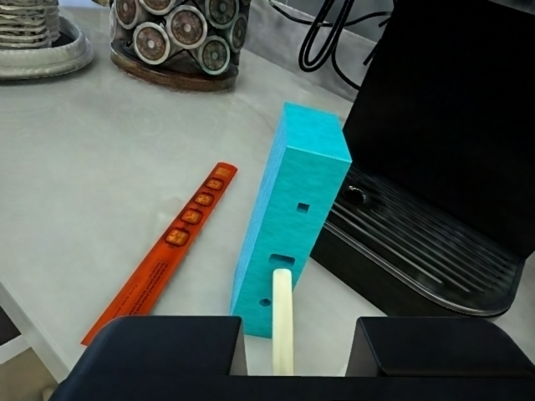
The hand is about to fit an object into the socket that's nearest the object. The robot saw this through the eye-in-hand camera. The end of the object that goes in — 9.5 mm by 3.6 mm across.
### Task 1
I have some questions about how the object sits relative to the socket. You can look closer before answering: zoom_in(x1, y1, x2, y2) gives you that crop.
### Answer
zoom_in(240, 240, 340, 340)
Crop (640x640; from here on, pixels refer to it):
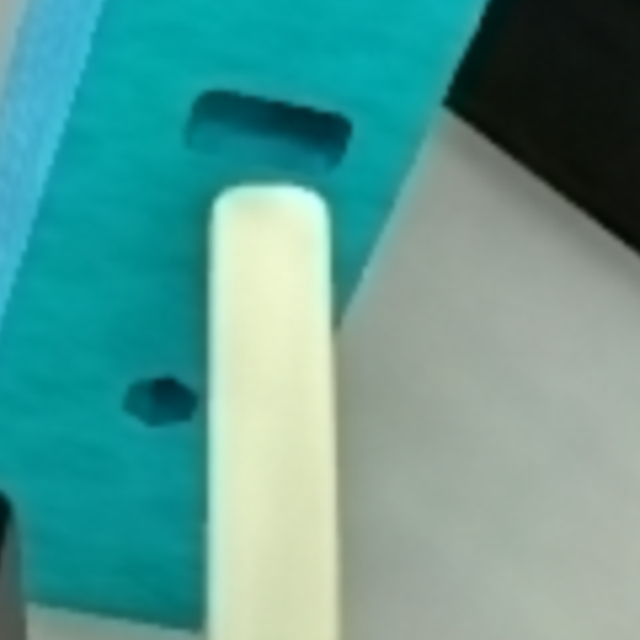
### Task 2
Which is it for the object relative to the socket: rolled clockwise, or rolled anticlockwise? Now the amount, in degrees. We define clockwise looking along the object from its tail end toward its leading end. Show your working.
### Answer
Across its leading end, its midline runs from [213, 190] to [325, 191]
Matched to the socket, that would run from [215, 184] to [322, 197]
So it's rolled about 14° anticlockwise
=> 14 degrees anticlockwise
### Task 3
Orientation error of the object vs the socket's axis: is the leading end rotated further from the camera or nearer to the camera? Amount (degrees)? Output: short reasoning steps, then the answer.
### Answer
Leading end at [269, 190]
30 mm back along its center line: [274, 575]
If it were straight, that would be at [272, 514]
The difference has a component of 78.5 px further from the camera
At about 8.63 px/mm, that's 78.5 / 8.63 = 9.1 mm
Its tail end leans asin(9.1 / 30) = 18° that way, so its leading end points nearer to the camera
=> 18 degrees nearer
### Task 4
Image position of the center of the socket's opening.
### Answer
[267, 133]
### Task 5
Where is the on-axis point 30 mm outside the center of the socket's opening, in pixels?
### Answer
[270, 436]
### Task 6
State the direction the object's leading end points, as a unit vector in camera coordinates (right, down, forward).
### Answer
[0.01, -0.80, 0.59]
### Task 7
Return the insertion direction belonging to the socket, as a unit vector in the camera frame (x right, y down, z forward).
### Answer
[0.02, -0.59, 0.81]
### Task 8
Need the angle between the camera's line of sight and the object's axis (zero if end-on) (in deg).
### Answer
64
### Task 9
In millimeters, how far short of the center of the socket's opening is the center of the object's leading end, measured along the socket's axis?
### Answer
6.7 mm
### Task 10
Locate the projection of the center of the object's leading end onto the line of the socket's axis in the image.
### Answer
[268, 193]
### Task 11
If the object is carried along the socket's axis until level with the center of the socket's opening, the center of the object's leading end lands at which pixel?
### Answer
[268, 130]
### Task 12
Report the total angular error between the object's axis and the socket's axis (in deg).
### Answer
18
